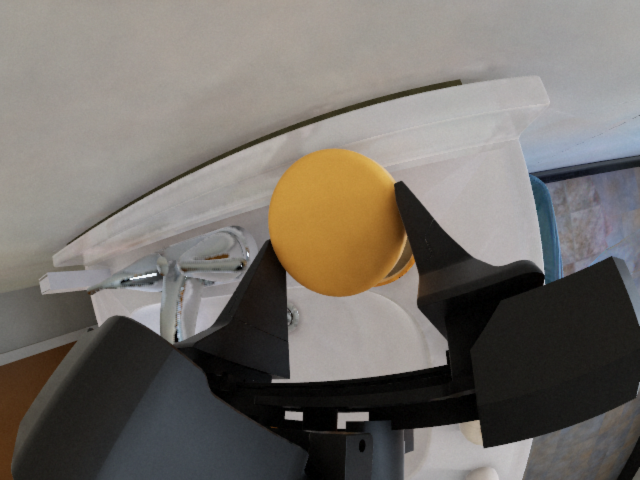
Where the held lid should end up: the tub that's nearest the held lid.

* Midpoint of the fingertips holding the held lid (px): (329, 220)

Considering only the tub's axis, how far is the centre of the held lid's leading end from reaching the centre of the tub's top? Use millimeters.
Hard to tell from nearly end-on: roughly 20 to 39 mm. A look from the side would settle it.
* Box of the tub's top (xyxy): [315, 180, 420, 287]
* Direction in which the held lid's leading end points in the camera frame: [0.46, -0.14, 0.88]

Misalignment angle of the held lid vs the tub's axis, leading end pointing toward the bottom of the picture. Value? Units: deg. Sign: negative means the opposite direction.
-4
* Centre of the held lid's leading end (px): (337, 222)
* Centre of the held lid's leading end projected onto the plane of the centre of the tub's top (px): (351, 221)
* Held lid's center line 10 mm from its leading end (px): (328, 224)

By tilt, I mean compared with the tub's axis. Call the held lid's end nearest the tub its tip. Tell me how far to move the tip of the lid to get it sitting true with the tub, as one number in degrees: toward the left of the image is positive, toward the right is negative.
9°
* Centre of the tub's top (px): (366, 234)
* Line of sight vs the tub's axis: 10°

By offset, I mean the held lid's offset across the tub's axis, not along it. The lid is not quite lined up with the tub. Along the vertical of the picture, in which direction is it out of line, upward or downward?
Upward
